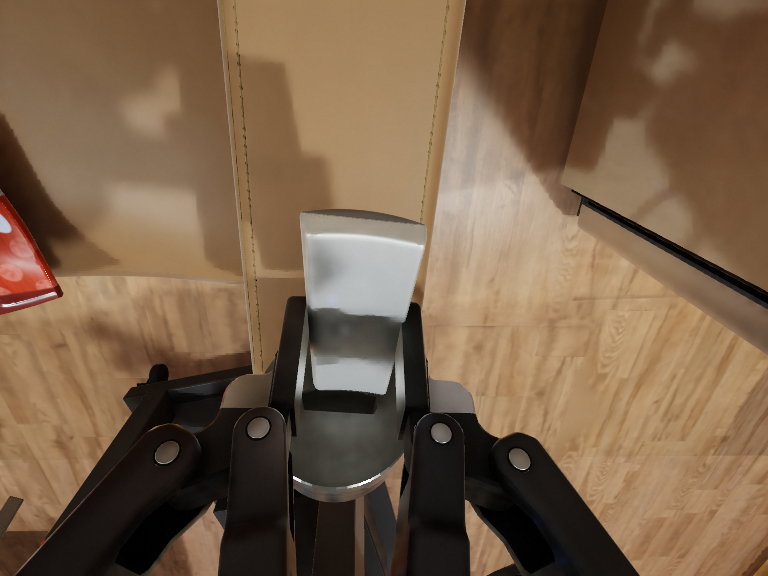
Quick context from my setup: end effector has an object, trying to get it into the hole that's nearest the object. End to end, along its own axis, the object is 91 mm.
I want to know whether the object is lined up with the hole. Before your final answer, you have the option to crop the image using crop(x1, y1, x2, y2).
crop(200, 150, 490, 440)
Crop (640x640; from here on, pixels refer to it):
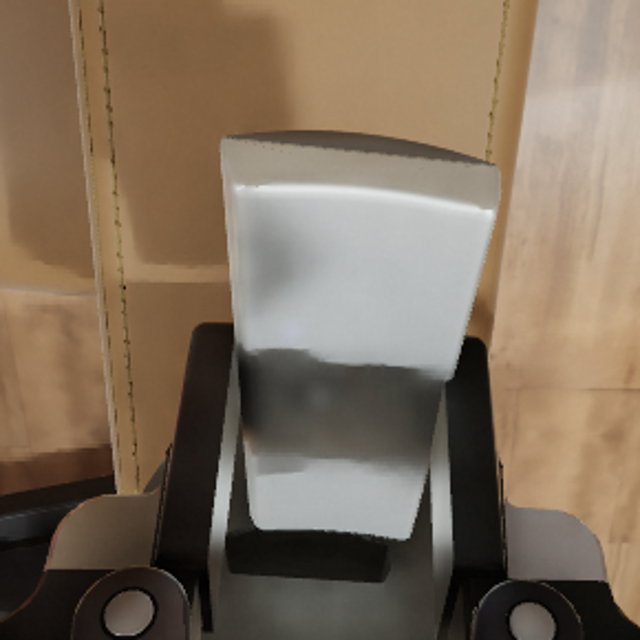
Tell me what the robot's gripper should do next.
Tilt the object's back end 4° to the near side, pivoting on its leading end. Shift the object 5 mm left and 3 mm to the near side. Then guide it straight in.
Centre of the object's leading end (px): [332, 516]
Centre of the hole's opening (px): [306, 549]
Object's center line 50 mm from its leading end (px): [345, 369]
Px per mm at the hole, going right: 5.1
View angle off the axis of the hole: 19°
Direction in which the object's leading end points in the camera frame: [-0.10, 0.62, 0.78]
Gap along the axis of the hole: 9 mm
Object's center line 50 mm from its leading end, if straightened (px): [342, 389]
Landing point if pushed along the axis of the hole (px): [330, 533]
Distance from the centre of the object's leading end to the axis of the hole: 6 mm
